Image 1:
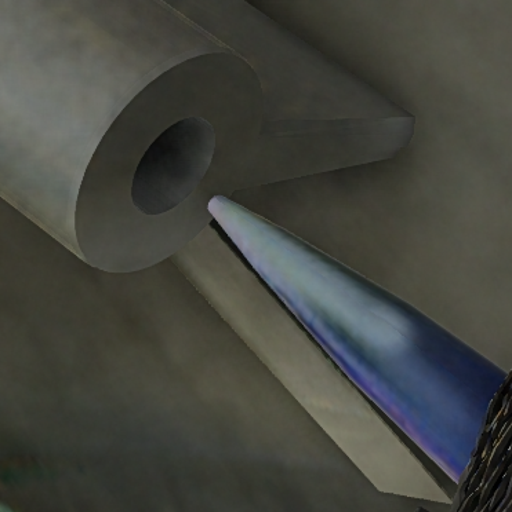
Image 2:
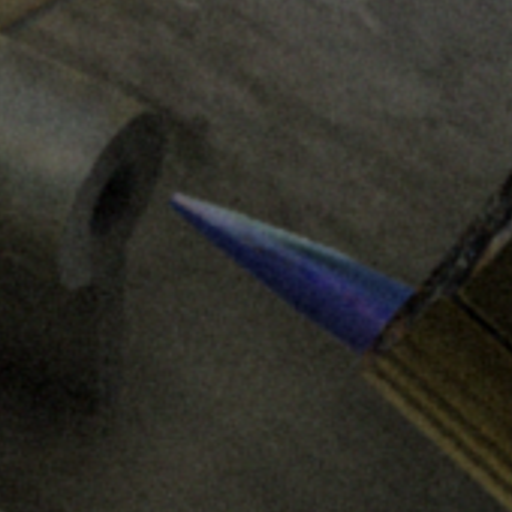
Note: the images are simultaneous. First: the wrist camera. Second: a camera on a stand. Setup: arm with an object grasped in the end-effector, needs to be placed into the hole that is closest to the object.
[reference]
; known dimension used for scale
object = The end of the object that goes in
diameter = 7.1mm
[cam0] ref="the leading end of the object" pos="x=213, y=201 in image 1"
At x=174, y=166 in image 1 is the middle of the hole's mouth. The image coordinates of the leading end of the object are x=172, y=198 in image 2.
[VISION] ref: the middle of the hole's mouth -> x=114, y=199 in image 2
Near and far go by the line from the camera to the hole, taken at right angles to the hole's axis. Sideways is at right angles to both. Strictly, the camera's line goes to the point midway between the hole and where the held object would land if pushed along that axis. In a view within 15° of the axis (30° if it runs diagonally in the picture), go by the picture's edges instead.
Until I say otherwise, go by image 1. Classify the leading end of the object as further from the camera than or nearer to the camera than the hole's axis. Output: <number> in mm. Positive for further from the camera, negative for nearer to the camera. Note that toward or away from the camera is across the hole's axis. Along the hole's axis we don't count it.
-3

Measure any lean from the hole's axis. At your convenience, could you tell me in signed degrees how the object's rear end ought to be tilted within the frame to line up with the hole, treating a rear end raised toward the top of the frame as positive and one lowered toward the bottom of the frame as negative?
+3°

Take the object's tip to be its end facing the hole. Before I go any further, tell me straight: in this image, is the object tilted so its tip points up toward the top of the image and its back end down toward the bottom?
Yes
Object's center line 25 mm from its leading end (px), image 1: x=462, y=411
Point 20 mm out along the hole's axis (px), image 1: x=368, y=309
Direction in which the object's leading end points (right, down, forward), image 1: [-0.75, -0.62, 0.22]
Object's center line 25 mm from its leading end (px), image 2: x=382, y=320
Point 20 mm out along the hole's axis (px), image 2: x=280, y=286
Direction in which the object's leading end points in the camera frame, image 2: [-0.82, -0.38, 0.42]
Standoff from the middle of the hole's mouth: 6 mm
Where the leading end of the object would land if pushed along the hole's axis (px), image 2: x=120, y=172
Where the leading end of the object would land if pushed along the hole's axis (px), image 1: x=152, y=156

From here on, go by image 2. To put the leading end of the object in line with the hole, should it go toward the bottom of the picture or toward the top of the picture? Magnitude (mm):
Down, 3 mm

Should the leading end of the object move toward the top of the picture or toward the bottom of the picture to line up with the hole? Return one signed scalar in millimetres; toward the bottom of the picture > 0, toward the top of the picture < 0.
+3

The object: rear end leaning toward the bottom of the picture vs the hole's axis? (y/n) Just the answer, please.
Yes

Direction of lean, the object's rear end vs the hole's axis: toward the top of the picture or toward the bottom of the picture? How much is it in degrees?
Down, 3 deg
